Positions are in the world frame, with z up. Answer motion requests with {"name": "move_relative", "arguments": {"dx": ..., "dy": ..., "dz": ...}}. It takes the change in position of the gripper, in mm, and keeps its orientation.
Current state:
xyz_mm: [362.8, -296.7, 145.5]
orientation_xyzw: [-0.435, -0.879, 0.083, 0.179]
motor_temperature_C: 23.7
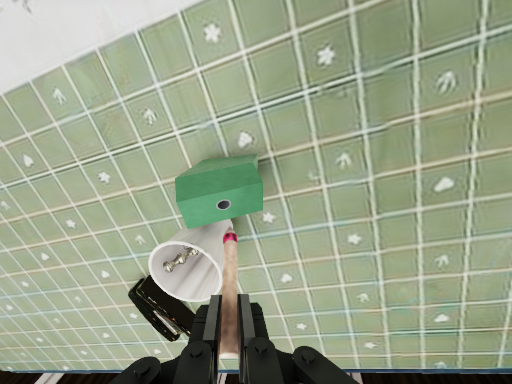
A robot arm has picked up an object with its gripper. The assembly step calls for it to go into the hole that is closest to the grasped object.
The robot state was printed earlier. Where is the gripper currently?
[362.8, -296.7, 145.5]

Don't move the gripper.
{"name": "move_relative", "arguments": {"dx": 0.0, "dy": 0.0, "dz": 0.0}}
